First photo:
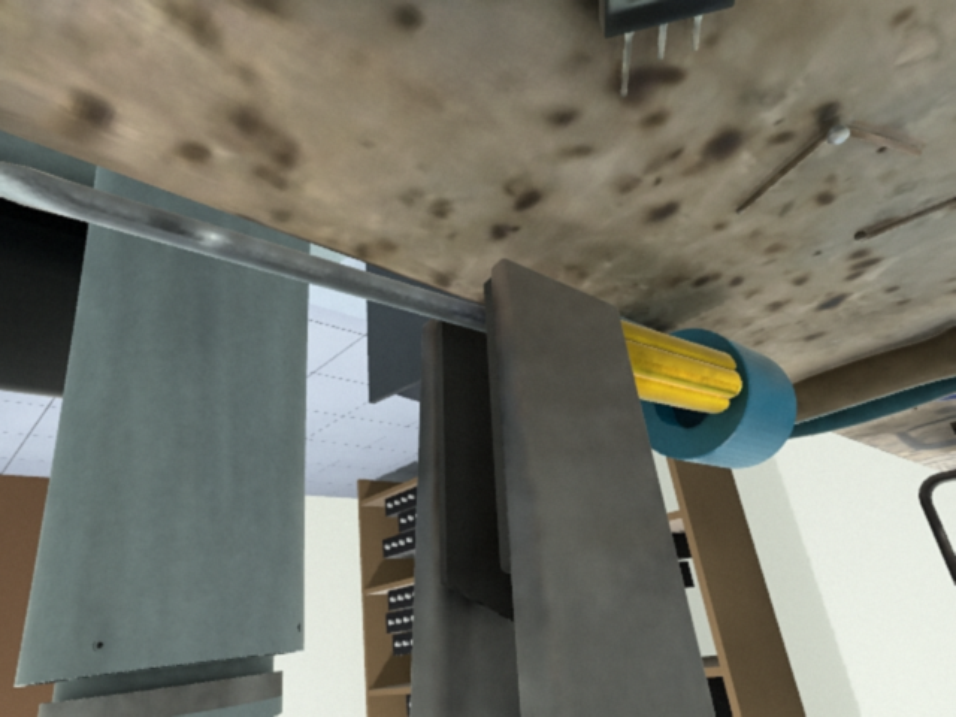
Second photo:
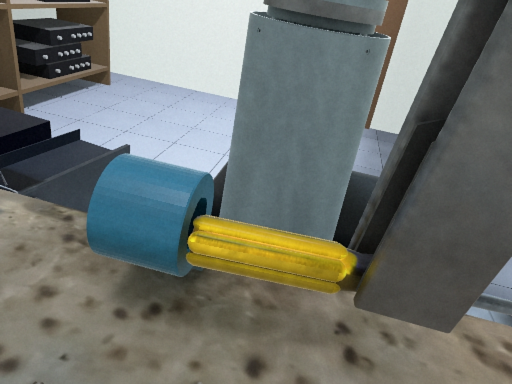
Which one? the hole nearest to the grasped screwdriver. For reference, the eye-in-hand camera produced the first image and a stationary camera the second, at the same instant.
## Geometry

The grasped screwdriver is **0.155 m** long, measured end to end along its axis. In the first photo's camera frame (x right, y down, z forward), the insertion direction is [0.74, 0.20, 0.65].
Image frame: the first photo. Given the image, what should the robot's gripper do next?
Tilt the grasped screwdriver's rear end 3 degrees toward the top of the picture and 6 degrees nearer to the camera, pivoting on its leading end. Shift the grasped screwdriver 5.1 mm toward the bottom of the picture and 9.1 mm further from the camera. Then push it straight in.
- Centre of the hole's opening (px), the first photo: (683, 392)
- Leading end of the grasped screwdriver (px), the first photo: (715, 383)
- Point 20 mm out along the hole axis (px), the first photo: (643, 380)
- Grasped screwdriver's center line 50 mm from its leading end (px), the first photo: (581, 347)
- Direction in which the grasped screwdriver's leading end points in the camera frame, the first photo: [0.81, 0.18, 0.56]
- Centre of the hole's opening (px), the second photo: (197, 224)
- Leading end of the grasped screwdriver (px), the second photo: (191, 237)
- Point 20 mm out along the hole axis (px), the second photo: (252, 238)
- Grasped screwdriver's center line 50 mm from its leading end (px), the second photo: (342, 269)
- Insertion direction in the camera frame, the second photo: [-0.97, -0.23, 0.11]
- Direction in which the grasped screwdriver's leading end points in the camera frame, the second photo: [-0.98, -0.21, 0.00]
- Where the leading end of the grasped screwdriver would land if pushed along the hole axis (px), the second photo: (187, 236)
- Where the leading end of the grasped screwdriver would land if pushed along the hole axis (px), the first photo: (718, 384)
